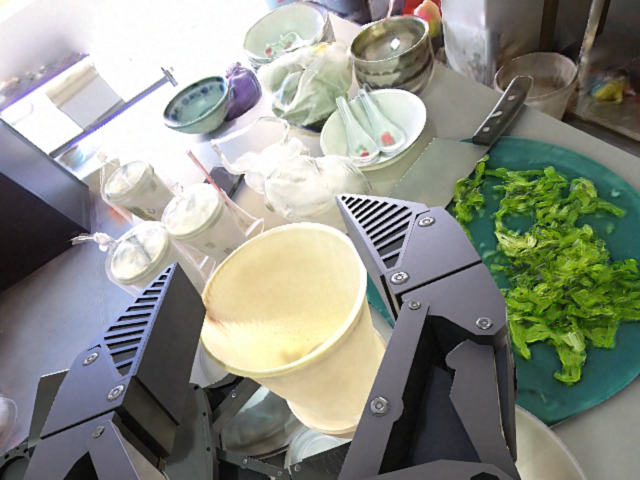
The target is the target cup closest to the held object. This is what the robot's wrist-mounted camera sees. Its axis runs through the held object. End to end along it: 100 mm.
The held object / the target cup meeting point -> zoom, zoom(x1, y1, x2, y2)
zoom(210, 200, 490, 480)
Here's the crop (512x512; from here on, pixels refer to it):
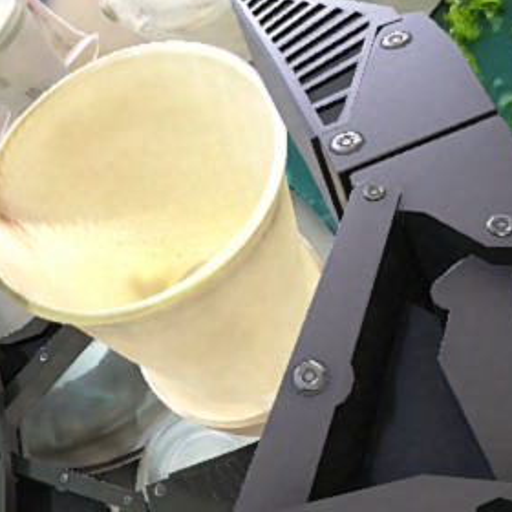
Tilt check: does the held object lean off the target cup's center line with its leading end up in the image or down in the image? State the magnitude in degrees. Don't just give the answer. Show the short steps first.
Leading end at (236, 324)
50 mm back along its center line: (189, 255)
If it were straight, that would be at (182, 280)
The difference has a component of 25.3 px up in the image
At about 3.41 px/mm, that's 25.3 / 3.41 = 7.4 mm
Its tail end leans asin(7.4 / 50) = 9° that way, so its leading end points down in the image
Final answer: Down, 9°
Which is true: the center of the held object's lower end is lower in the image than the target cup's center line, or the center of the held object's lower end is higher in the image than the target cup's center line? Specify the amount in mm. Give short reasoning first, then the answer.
Leading end at (236, 324), target cup at (226, 309)
Gap along the axis ≈ 18.8 mm
Pushed straight in, it lands at (252, 336)
Its miss has a component of 29.8 px down in the image
Scale that way ≈ 2.78 px/mm
Offset = 29.8 / 2.78 = 10.7 mm
Final answer: Lower, 10.7 mm
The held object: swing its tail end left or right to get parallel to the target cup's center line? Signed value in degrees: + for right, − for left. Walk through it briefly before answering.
Leading end at (236, 324)
50 mm back along its center line: (189, 255)
If it were straight, that would be at (182, 280)
The difference has a component of 5.4 px right
At about 3.25 px/mm, that's 5.4 / 3.25 = 1.7 mm
Its tail end leans asin(1.7 / 50) = 2° that way, so its leading end points left
Final answer: -2
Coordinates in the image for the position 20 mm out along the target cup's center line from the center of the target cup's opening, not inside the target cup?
(209, 294)
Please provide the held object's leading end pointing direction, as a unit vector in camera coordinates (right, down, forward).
[0.31, 0.66, 0.69]
